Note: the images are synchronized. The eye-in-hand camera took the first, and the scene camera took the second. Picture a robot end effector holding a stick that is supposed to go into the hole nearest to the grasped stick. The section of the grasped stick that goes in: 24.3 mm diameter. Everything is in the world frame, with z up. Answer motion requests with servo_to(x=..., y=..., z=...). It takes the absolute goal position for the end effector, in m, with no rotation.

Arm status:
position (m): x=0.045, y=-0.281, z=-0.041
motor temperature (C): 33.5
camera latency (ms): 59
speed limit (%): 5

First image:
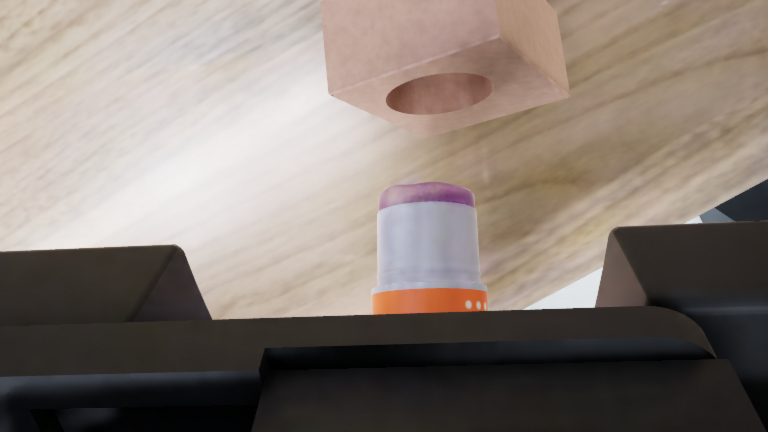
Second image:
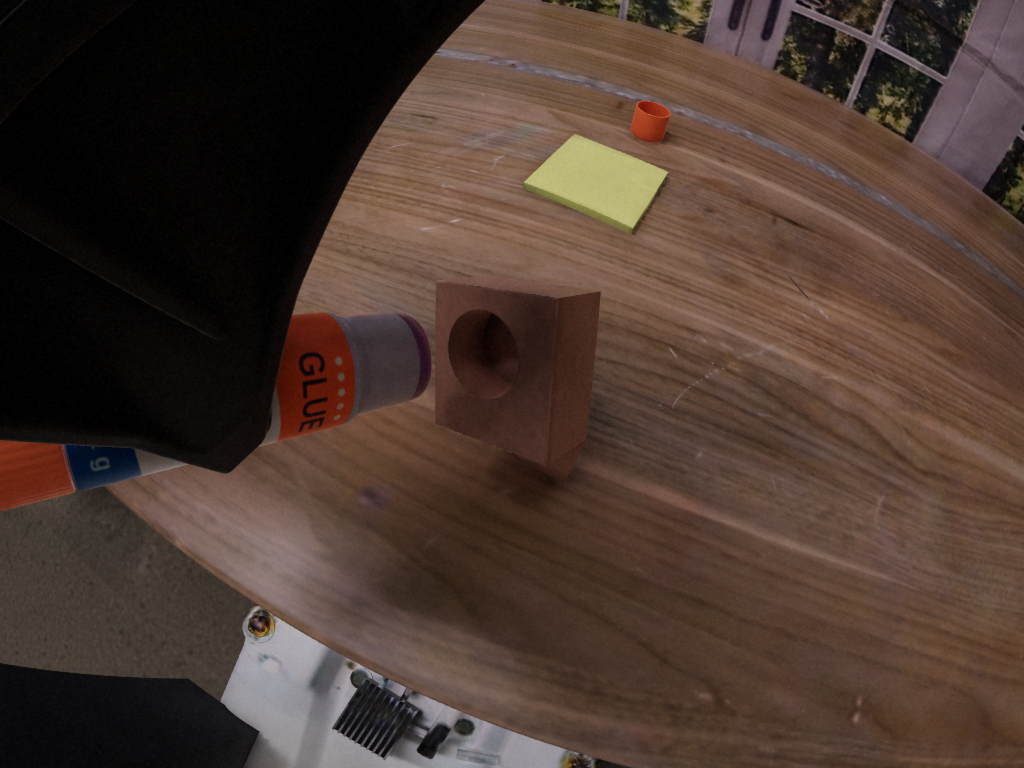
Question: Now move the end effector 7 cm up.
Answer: servo_to(x=0.045, y=-0.281, z=0.029)
